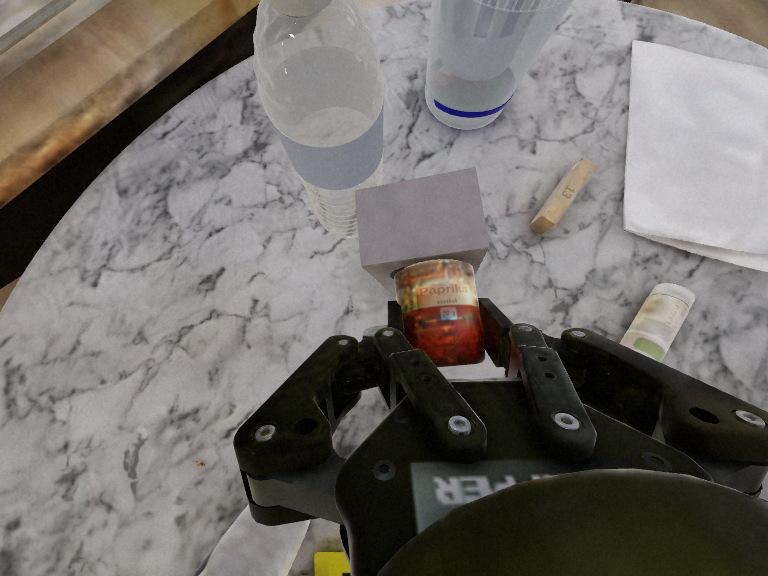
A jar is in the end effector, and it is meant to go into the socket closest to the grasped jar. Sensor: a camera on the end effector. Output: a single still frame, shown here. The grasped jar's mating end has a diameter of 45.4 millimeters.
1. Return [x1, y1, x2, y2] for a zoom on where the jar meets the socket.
[330, 190, 520, 380]
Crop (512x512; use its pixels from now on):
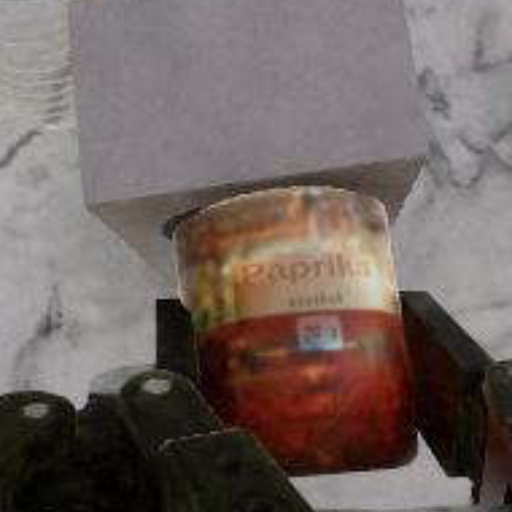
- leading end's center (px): (275, 213)
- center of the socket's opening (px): (259, 220)
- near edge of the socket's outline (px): (255, 195)
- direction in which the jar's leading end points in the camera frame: [-0.08, -0.96, 0.26]
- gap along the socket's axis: 2 mm
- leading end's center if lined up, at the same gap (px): (260, 228)
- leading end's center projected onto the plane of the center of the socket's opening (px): (274, 205)
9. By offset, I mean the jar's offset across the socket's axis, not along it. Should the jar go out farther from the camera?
Yes
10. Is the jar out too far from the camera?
No
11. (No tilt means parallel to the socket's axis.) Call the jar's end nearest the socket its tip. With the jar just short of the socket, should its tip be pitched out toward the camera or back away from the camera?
Out toward the camera
